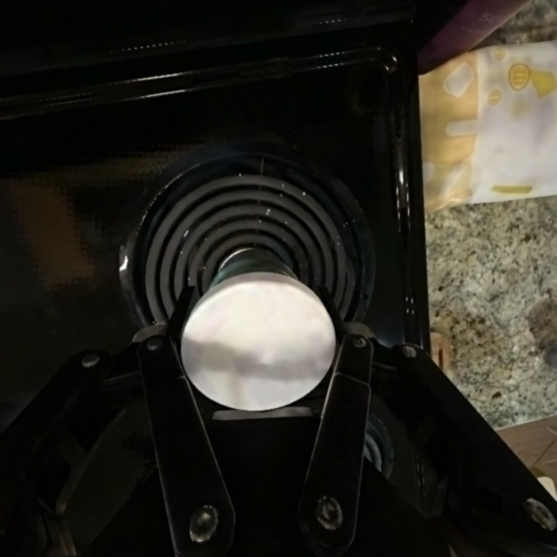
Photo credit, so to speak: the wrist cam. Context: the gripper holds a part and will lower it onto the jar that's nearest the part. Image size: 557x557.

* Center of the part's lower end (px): (259, 338)
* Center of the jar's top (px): (256, 315)
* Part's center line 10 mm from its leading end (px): (259, 351)
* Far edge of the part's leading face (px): (263, 394)
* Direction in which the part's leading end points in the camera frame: [-0.08, -0.35, 0.93]
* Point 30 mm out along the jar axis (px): (258, 339)
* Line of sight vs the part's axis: 34°
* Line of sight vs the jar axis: 21°
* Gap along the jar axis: 30 mm
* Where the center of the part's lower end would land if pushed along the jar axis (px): (257, 315)
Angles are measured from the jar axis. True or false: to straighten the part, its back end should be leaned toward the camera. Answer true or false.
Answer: true
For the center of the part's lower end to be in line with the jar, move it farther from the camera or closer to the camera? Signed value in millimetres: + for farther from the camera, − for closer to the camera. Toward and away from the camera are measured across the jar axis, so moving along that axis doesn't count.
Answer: 0
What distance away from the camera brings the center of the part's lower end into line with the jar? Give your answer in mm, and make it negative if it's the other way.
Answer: 0
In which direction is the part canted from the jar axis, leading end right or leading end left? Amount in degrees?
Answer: Right, 2°
